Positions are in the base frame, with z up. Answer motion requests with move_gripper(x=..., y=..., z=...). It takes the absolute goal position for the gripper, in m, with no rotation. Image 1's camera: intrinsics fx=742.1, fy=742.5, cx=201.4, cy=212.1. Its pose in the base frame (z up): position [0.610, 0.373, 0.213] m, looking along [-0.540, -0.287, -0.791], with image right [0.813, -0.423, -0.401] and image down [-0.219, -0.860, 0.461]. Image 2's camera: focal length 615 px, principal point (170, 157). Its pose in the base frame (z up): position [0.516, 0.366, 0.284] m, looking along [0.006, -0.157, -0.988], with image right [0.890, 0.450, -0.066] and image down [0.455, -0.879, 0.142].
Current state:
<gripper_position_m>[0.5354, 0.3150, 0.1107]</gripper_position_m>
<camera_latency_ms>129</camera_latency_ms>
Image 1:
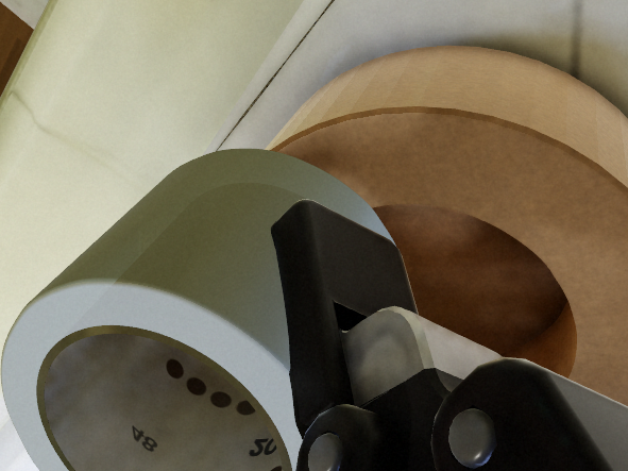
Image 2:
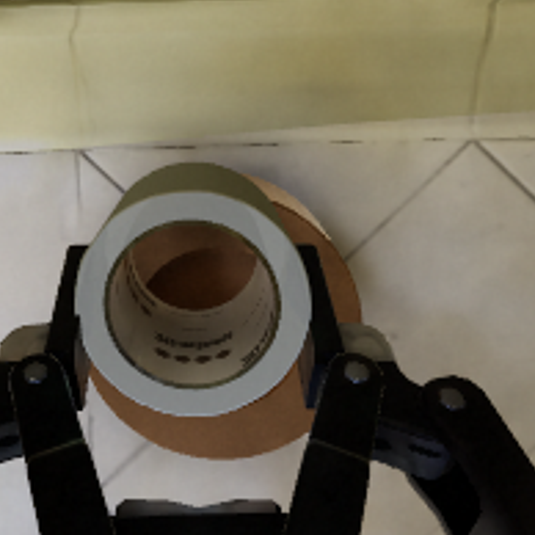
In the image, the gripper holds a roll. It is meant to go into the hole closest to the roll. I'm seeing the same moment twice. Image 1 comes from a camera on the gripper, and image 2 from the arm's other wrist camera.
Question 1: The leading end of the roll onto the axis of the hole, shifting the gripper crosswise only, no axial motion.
move_gripper(x=0.5566, y=0.2904, z=0.1107)
